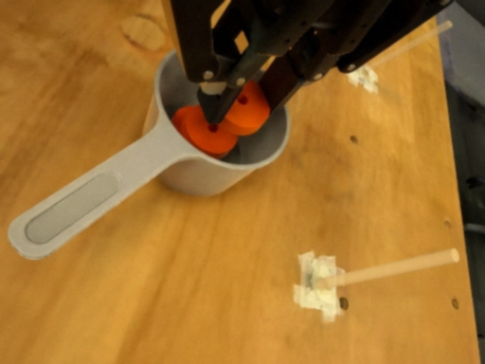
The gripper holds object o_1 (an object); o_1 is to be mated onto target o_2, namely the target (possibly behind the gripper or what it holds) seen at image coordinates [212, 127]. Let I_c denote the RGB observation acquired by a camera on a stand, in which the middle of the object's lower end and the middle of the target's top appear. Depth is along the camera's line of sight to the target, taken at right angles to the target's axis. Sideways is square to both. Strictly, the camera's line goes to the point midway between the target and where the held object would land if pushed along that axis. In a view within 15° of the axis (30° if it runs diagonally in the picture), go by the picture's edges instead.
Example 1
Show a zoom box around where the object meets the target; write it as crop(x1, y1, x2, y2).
crop(150, 60, 280, 190)
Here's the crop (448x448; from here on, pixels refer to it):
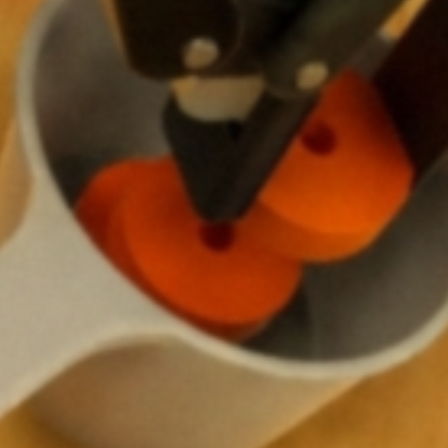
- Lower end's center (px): (295, 170)
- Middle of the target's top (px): (216, 234)
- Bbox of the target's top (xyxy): [123, 152, 303, 320]
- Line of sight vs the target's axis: 39°
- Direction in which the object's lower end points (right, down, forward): [-0.39, 0.38, 0.84]
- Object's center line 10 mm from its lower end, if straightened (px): (321, 137)
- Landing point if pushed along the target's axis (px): (245, 234)

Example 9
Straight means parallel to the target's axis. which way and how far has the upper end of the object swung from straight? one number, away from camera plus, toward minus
-3°

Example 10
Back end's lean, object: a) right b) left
b

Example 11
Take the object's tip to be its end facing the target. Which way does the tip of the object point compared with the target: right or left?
Right

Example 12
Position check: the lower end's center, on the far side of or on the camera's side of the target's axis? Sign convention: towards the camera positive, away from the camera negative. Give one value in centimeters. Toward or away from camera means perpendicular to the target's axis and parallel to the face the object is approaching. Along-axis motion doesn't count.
-0.44

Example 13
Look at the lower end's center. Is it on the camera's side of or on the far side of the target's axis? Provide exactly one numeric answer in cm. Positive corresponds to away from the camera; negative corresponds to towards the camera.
0.44
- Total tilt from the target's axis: 4°
